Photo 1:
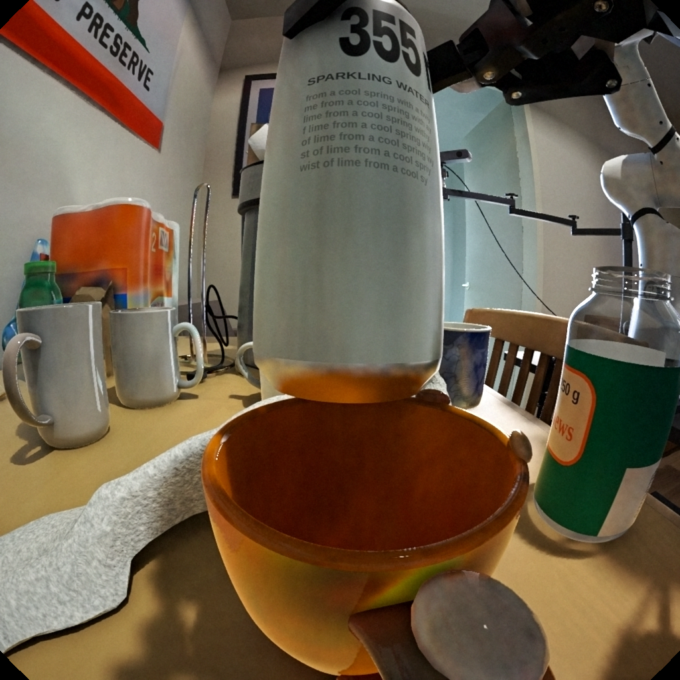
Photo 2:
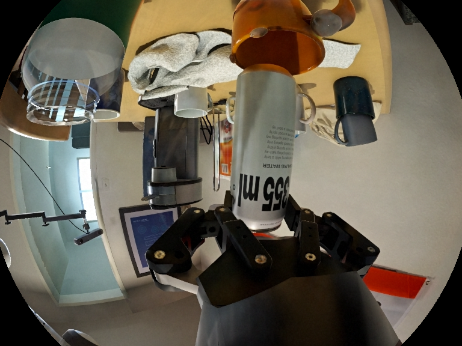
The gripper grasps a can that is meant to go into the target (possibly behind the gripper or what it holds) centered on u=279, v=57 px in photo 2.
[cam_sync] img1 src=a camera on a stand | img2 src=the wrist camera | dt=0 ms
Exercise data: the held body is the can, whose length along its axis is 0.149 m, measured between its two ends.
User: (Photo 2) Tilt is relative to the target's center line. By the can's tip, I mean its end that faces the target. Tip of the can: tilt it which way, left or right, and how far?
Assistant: 5° to the left
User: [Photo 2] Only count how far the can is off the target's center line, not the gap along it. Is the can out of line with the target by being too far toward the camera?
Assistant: No
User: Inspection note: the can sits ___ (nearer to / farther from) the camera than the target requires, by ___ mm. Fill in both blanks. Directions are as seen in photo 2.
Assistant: Farther from, 15.1 mm
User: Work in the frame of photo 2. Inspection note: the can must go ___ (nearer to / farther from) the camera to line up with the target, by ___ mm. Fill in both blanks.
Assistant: Nearer to, 15.1 mm
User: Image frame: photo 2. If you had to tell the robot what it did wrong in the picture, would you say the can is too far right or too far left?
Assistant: I'd say it's too far left.
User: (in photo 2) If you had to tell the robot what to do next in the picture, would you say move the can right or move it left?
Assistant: I'd say move it right.
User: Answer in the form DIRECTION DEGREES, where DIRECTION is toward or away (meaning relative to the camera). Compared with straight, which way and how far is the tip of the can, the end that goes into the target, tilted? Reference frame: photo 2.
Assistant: toward 3
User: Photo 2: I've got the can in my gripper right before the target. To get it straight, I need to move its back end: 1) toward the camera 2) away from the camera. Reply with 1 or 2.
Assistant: 1
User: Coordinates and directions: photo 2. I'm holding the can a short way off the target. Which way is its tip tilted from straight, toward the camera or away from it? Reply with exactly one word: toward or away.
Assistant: toward
